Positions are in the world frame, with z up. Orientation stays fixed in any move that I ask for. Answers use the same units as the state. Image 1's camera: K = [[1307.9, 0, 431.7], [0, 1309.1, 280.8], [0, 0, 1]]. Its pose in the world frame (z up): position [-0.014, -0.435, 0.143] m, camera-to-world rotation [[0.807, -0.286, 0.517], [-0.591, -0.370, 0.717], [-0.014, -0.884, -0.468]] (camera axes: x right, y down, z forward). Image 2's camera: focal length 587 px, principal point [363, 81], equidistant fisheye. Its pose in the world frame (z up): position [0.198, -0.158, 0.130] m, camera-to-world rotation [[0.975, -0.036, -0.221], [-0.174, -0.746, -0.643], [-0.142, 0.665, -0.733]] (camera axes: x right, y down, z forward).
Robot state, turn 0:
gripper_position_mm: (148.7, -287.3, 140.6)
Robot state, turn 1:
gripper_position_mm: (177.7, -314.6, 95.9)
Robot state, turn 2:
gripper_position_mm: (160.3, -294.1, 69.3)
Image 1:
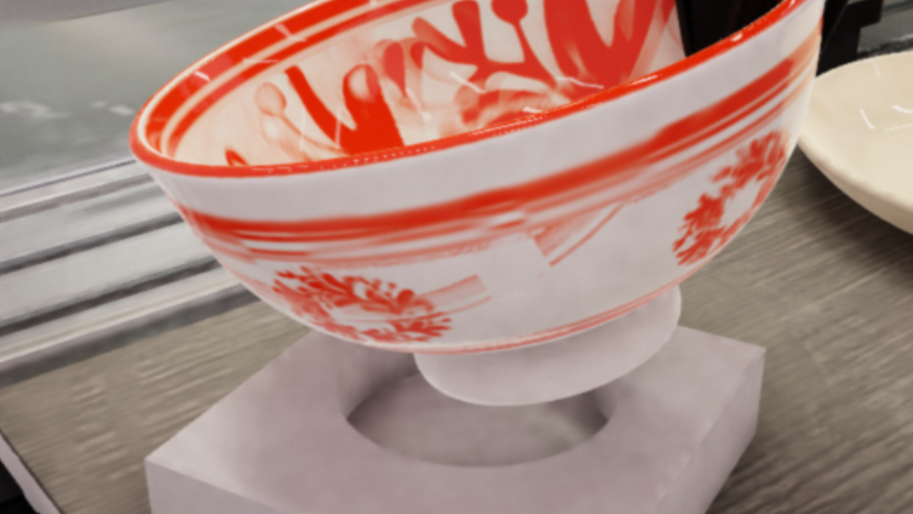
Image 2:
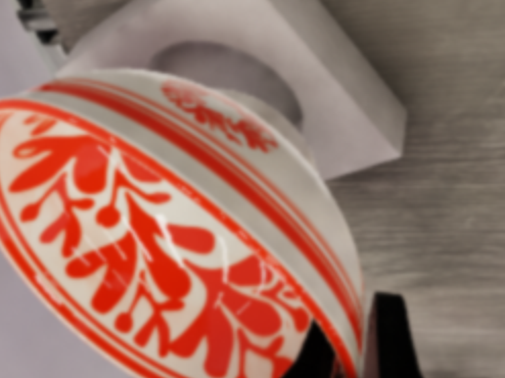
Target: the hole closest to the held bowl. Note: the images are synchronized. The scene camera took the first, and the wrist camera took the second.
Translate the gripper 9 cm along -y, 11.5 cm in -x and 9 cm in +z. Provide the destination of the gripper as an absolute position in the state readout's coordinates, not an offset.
(45.3, -384.1, 159.3)
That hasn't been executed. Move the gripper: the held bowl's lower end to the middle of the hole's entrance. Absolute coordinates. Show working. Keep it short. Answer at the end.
Now at (160.3, -294.1, 69.3)
Move by (-9.5, 9.2, -11.3)
x: 160.3 - 9.5 = 150.8
y: -294.1 + 9.2 = -284.9
z: 69.3 - 11.3 = 58.0
=> (150.8, -284.9, 58.0)
